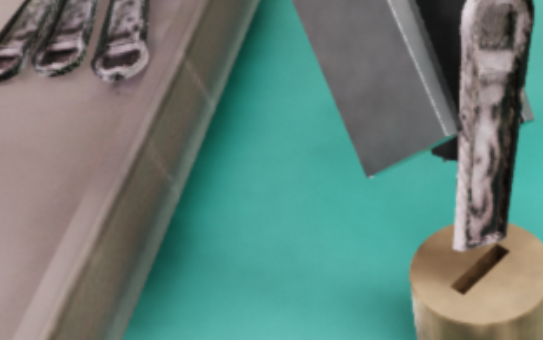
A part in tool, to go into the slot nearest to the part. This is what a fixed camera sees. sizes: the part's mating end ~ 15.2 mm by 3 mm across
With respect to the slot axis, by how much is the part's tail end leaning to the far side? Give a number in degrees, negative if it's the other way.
31
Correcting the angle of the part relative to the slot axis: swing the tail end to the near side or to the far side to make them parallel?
Near side
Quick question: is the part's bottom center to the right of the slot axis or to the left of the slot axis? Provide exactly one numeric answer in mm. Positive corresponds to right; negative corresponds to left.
0.1
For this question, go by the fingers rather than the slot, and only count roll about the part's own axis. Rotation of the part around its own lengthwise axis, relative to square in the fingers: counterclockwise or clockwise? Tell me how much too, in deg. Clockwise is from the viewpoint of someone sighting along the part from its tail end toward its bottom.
Clockwise, 1 degree
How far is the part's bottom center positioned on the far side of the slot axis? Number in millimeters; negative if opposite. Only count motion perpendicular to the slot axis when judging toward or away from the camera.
0.5
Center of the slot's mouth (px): (480, 268)
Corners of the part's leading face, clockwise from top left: (452, 248), (495, 236), (507, 239), (463, 252)
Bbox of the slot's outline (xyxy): [449, 243, 510, 295]
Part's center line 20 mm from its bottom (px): (487, 151)
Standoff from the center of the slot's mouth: 7.6 mm
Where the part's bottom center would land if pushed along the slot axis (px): (480, 267)
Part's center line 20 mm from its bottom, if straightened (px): (477, 176)
